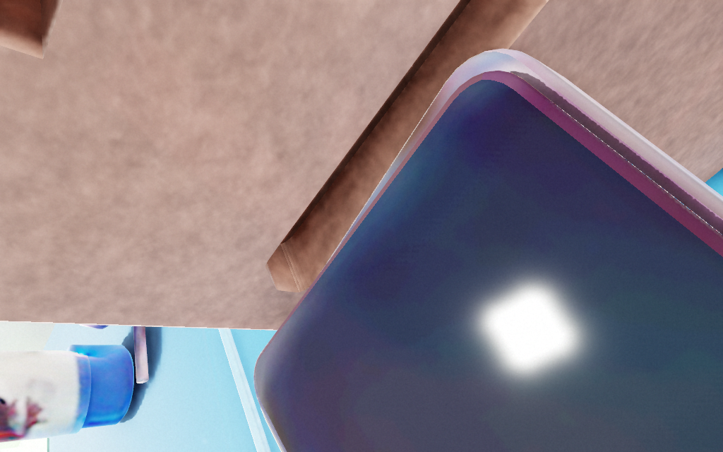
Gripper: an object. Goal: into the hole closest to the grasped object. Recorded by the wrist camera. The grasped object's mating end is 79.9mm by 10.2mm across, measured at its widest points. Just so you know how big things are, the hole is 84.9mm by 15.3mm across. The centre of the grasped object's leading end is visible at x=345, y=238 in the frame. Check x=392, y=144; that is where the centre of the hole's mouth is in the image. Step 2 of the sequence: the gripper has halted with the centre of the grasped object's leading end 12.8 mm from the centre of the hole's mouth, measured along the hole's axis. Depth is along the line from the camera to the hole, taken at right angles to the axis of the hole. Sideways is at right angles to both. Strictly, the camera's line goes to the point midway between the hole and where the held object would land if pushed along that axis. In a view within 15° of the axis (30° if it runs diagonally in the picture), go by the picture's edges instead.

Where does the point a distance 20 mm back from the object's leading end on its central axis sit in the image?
x=414, y=330

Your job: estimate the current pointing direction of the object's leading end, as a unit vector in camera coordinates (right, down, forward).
[-0.53, -0.68, 0.51]

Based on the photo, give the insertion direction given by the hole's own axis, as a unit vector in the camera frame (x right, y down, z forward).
[-0.38, -0.72, 0.59]

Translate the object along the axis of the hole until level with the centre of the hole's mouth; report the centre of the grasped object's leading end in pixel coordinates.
x=320, y=187

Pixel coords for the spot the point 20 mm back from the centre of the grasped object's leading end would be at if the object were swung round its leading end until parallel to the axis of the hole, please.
x=394, y=337

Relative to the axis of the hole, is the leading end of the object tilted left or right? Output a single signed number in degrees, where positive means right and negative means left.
-8

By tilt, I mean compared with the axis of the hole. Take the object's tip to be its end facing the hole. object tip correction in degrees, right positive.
8

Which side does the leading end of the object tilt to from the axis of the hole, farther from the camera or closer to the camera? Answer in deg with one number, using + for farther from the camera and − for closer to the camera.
-5

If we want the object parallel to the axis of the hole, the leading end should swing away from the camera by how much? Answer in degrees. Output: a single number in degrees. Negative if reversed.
5

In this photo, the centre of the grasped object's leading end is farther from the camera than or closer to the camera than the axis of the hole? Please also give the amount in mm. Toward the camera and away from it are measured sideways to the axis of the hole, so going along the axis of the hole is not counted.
0 mm

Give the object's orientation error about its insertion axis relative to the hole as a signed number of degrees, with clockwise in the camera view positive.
-2°

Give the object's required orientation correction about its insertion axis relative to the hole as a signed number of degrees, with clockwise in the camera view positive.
2°

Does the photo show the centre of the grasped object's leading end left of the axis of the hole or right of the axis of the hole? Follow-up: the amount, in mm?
15 mm left

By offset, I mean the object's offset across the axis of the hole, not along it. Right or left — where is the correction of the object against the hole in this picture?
Right
